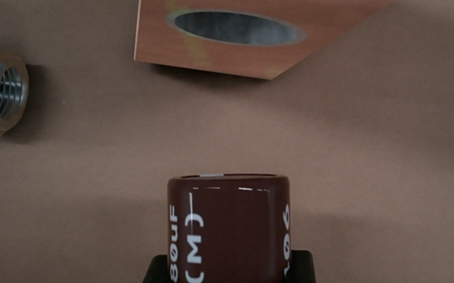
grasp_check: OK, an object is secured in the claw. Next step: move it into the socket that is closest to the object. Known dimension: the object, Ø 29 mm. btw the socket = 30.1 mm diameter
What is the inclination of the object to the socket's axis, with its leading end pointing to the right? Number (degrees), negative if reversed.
-7

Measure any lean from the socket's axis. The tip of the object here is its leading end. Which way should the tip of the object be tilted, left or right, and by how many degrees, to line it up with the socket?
Right, 7 degrees

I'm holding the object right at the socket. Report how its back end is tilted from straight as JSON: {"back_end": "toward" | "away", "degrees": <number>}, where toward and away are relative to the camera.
{"back_end": "away", "degrees": 4}
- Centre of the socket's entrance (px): (235, 29)
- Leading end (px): (228, 175)
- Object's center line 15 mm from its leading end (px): (229, 239)
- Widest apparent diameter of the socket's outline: 123 px
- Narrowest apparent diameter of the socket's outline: 29 px
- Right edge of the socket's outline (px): (296, 36)
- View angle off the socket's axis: 76 degrees
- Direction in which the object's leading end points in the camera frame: [-0.02, -1.00, 0.07]
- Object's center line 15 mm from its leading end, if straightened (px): (221, 239)
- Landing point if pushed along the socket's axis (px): (245, 30)
